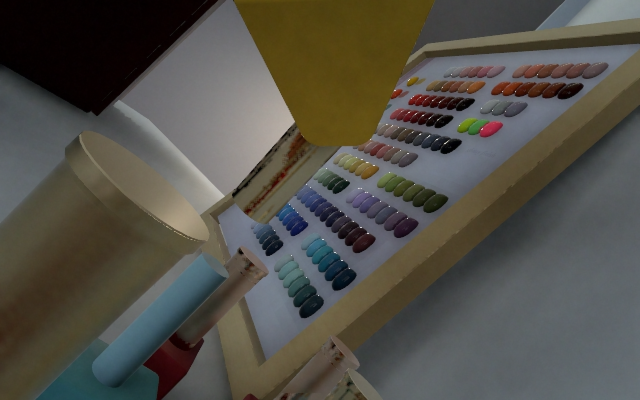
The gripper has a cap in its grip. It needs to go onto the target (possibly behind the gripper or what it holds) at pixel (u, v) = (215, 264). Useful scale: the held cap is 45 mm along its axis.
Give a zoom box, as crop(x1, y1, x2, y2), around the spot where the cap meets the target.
crop(110, 110, 320, 320)
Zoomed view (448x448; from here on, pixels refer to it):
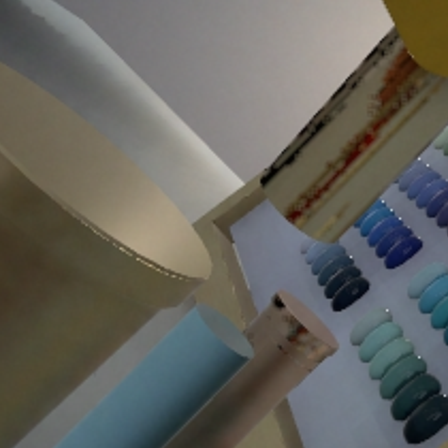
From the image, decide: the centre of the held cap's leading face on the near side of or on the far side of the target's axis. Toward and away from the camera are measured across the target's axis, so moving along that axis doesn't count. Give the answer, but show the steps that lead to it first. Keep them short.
Leading end at [300, 208], target at [225, 330]
Gap along the axis ≈ 16.4 mm
Pushed straight on, it lands at [206, 301]
Its miss has a component of 8.0 px to the far side
Scale that way ≈ 2.13 px/mm
Offset = 8.0 / 2.13 = 3.8 mm
Answer: Far side
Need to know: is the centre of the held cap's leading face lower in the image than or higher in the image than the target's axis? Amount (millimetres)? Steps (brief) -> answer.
Leading end at [300, 208], target at [225, 330]
Gap along the axis ≈ 16.4 mm
Pushed straight on, it lands at [206, 301]
Its miss has a component of 34.2 px toward the top of the picture
Scale that way ≈ 8.17 px/mm
Offset = 34.2 / 8.17 = 4.2 mm
Answer: 4.2 mm higher
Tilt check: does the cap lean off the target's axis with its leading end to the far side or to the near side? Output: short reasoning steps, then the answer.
If it were straight, the cap would be seen about 85° from end-on
It's seen about 71° from end-on
Its upper end leans 85 - 71 = 14° to the near side, so its leading end points to the far side
Answer: Far side
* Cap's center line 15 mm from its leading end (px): [379, 122]
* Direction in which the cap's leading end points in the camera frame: [-0.68, 0.70, 0.19]
